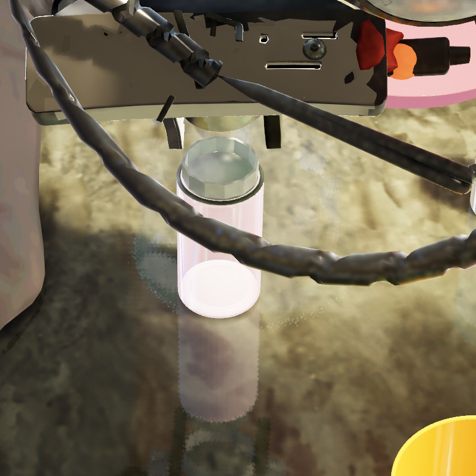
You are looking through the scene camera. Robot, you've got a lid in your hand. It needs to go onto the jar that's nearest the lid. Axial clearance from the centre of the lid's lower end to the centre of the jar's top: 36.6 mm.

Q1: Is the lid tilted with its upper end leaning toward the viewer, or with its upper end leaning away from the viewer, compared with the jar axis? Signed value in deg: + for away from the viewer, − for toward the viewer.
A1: -10
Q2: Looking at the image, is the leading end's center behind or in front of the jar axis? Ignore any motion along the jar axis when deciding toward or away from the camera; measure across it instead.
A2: behind
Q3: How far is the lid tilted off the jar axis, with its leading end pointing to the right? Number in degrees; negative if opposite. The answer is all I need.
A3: 5
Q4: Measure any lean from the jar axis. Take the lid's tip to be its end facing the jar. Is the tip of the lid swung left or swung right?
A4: It's swung right.
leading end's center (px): [223, 97]
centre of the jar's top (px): [220, 160]
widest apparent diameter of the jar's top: 76 px
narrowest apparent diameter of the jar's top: 48 px
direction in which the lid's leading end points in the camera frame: [0.07, 0.61, 0.79]
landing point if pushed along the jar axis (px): [223, 157]
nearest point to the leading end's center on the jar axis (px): [220, 100]
